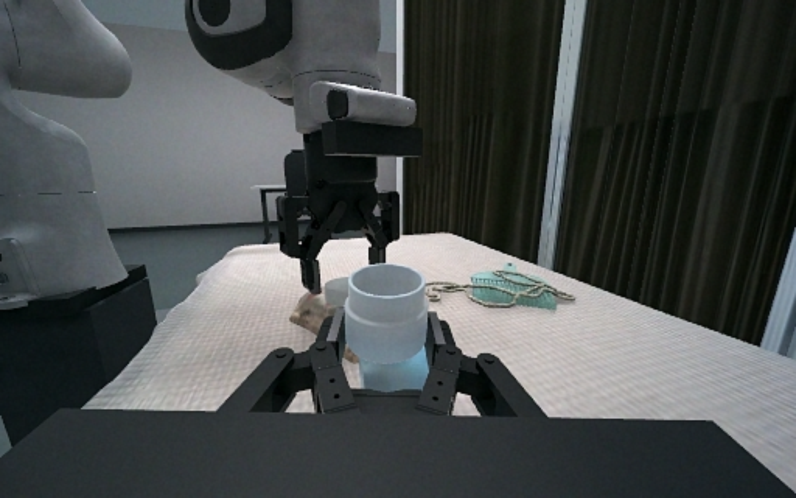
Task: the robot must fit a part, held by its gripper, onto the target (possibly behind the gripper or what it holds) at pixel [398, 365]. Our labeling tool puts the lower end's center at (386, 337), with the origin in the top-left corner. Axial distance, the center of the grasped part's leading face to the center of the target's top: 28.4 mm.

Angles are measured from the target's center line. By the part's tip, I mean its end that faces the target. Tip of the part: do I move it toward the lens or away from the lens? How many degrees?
Toward the lens, 8°

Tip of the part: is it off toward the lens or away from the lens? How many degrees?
Away from the lens, 8°

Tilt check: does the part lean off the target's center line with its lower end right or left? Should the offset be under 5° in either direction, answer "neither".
neither

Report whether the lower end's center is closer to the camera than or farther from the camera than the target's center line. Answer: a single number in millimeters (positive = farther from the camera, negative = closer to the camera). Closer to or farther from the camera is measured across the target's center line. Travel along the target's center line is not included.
-12.5

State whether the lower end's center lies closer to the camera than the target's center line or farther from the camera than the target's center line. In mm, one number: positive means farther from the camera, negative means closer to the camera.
-12.5
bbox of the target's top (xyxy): [359, 343, 445, 393]
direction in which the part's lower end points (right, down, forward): [-0.03, 0.93, 0.36]
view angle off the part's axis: 54°
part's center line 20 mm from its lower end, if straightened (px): (385, 307)
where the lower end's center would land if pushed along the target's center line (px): (386, 377)
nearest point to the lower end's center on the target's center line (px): (398, 327)
